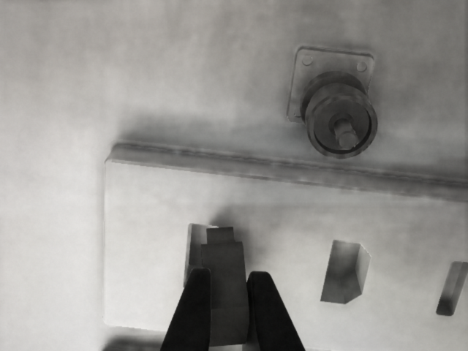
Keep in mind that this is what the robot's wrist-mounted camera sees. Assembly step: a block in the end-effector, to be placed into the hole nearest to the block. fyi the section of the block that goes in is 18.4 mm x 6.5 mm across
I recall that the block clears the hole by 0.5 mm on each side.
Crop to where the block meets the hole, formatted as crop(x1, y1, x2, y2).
crop(140, 160, 320, 340)
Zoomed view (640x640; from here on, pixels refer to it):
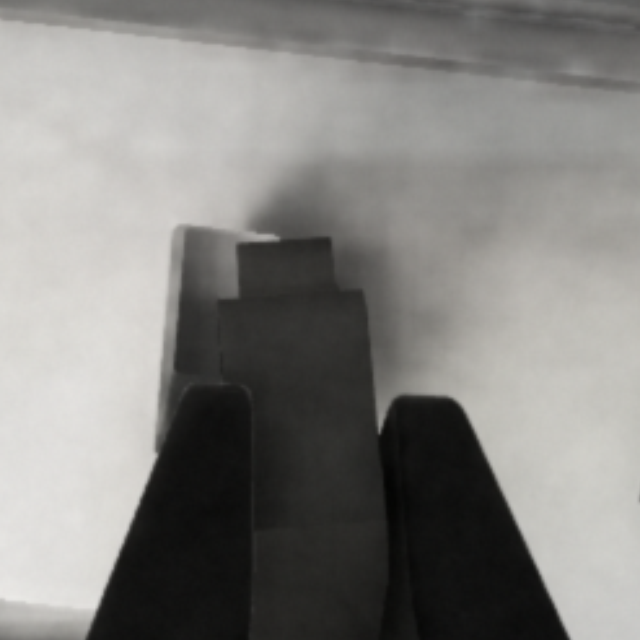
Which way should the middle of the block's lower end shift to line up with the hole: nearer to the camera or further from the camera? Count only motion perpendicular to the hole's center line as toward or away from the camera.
Further
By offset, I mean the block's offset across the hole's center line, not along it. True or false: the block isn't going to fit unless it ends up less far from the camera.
False
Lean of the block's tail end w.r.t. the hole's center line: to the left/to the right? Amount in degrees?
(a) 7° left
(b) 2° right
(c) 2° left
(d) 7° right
d
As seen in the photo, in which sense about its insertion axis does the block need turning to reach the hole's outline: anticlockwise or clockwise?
clockwise
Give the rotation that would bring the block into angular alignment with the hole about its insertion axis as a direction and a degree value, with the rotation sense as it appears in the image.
clockwise 8 deg
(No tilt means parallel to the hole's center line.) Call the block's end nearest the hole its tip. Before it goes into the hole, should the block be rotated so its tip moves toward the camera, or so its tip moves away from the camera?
It should be rotated so its tip moves toward the camera.
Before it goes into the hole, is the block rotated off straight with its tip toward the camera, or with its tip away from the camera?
It's rotated with its tip away from the camera.
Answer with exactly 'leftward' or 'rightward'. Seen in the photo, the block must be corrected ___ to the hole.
leftward
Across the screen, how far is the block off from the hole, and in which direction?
5 mm to the right
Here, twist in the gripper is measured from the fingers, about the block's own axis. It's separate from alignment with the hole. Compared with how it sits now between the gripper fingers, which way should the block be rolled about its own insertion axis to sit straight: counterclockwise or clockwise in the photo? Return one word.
clockwise
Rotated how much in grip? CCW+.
+9°
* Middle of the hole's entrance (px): (216, 349)
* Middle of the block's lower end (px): (289, 354)
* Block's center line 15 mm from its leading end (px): (302, 482)
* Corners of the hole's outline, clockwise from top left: (173, 224), (282, 236), (256, 467), (154, 455)
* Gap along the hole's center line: 1 mm
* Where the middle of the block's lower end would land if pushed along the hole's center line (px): (290, 345)
